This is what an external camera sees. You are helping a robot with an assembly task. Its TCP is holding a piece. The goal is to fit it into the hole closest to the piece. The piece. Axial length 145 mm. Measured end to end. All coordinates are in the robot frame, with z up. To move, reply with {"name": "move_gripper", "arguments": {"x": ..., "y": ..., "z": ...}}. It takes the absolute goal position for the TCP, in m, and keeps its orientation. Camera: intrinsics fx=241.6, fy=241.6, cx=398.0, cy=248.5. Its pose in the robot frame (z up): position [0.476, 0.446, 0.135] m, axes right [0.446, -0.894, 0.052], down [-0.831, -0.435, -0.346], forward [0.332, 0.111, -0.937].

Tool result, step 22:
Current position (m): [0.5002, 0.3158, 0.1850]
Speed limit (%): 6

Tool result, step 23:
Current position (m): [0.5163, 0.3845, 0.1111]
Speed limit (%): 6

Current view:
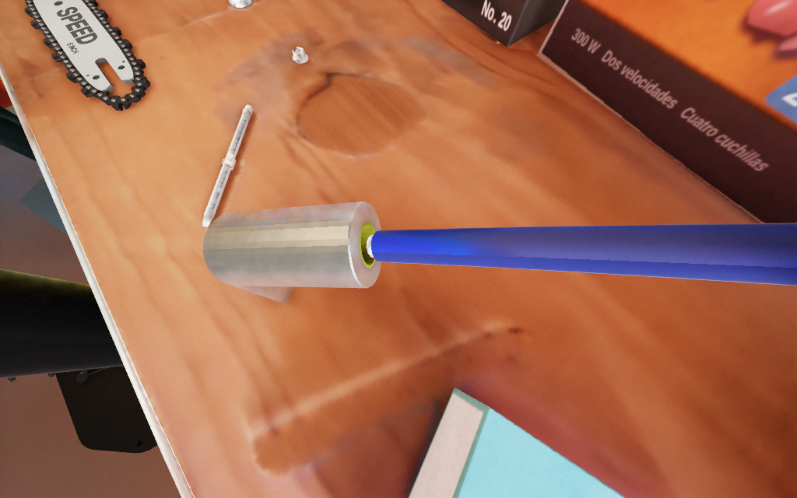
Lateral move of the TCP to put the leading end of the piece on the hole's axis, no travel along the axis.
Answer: {"name": "move_gripper", "arguments": {"x": 0.5191, "y": 0.3841, "z": 0.1064}}

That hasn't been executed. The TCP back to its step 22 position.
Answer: {"name": "move_gripper", "arguments": {"x": 0.5002, "y": 0.3158, "z": 0.1850}}

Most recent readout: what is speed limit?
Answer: 6%
